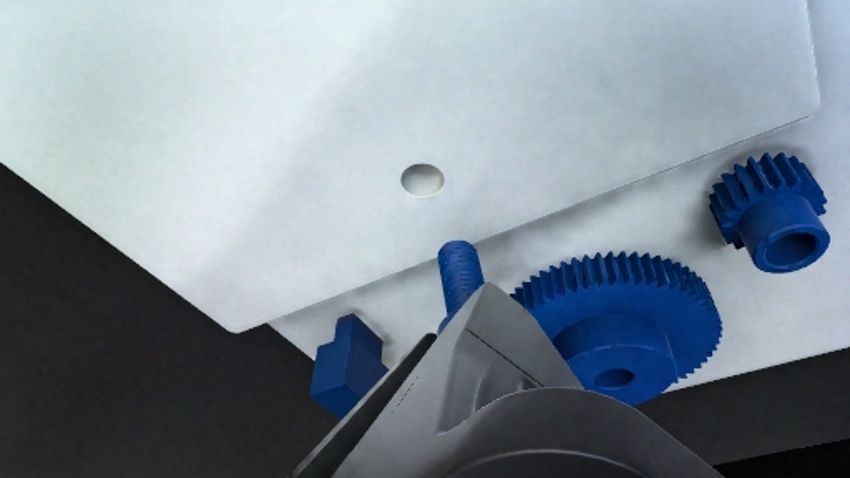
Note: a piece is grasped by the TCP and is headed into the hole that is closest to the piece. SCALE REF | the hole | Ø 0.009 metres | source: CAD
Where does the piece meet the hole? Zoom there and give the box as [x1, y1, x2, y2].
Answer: [370, 80, 630, 340]
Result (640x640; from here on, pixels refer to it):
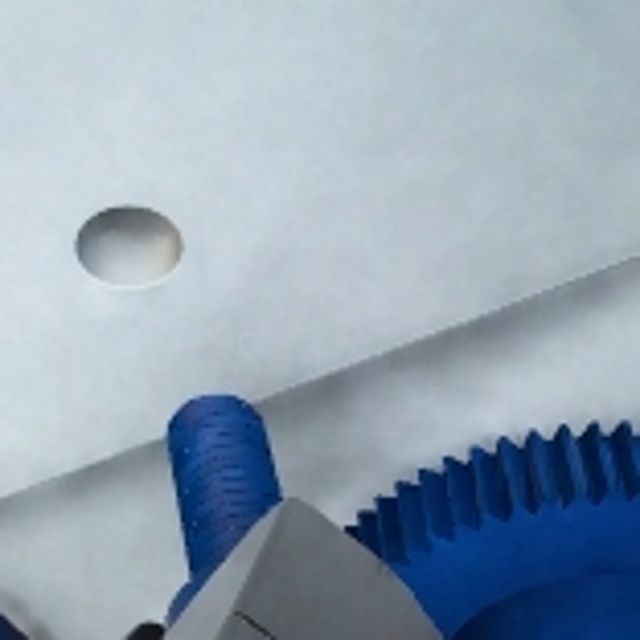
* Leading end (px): [215, 430]
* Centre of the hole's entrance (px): [128, 248]
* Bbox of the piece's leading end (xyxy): [166, 393, 264, 466]
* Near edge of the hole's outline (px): [128, 207]
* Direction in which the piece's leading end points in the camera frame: [-0.09, -0.64, 0.76]
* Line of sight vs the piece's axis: 42°
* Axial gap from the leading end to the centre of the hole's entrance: 13 mm
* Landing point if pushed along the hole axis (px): [212, 323]
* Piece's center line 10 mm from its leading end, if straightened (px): [217, 522]
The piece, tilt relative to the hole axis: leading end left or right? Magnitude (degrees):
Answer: 6° left
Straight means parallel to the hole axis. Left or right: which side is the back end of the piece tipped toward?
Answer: Right
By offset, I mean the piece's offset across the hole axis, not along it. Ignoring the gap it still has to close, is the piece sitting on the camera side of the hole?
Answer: No
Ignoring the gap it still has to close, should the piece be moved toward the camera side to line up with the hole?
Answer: Yes
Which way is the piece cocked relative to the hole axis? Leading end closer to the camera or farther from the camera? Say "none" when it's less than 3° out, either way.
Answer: Farther
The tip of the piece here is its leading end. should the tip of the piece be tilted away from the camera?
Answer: no
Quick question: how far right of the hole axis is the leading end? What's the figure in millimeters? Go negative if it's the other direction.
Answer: 7
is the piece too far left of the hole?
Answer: no
